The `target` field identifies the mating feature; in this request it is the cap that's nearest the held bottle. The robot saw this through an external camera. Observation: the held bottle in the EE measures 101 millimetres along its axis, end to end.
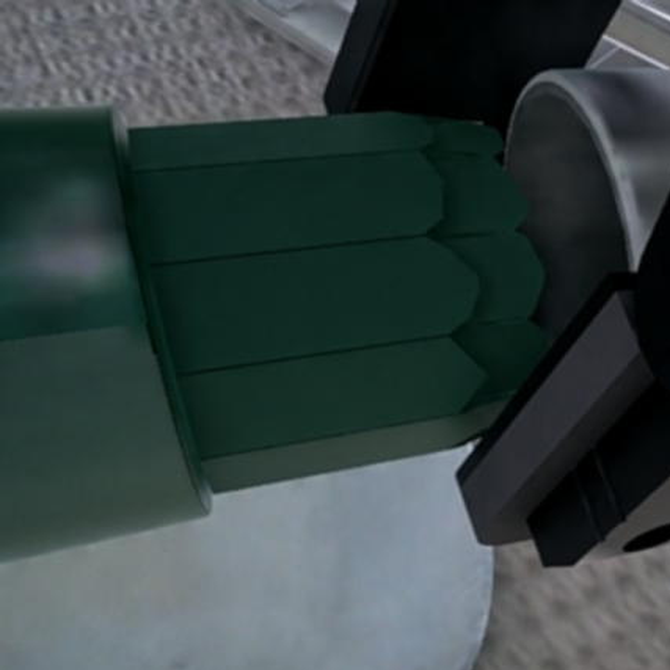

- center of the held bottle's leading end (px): [511, 273]
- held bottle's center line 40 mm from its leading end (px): [55, 331]
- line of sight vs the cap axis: 70°
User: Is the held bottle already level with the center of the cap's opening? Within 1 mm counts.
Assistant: no
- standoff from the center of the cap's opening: 5.7 mm
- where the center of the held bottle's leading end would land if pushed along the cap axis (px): [564, 266]
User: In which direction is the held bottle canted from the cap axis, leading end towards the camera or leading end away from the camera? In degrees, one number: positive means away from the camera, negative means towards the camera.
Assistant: -6
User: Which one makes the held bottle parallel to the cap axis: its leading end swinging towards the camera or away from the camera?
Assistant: away
